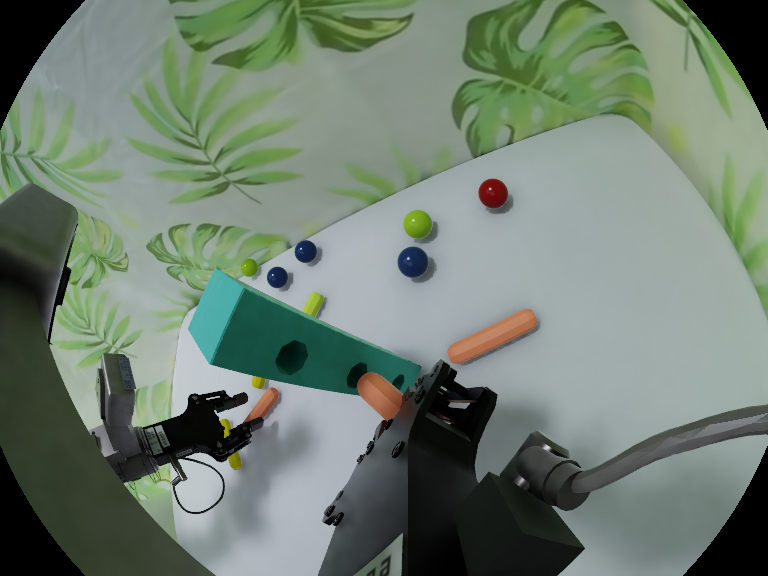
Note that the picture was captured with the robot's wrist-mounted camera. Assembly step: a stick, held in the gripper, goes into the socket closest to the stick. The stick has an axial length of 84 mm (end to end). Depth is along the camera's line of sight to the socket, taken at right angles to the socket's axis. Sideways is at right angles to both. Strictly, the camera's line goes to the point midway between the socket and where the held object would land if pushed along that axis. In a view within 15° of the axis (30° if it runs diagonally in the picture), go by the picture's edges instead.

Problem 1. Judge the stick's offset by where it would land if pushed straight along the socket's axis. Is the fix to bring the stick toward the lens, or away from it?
Away from the lens, 2 mm.
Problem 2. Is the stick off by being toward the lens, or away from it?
Toward the lens, 2 mm.
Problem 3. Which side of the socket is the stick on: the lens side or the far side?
the lens side
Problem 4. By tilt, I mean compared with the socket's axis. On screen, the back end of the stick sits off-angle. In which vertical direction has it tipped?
Down
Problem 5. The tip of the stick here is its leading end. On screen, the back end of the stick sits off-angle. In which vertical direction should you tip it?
Up
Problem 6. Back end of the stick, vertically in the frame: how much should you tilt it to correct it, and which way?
10°, up
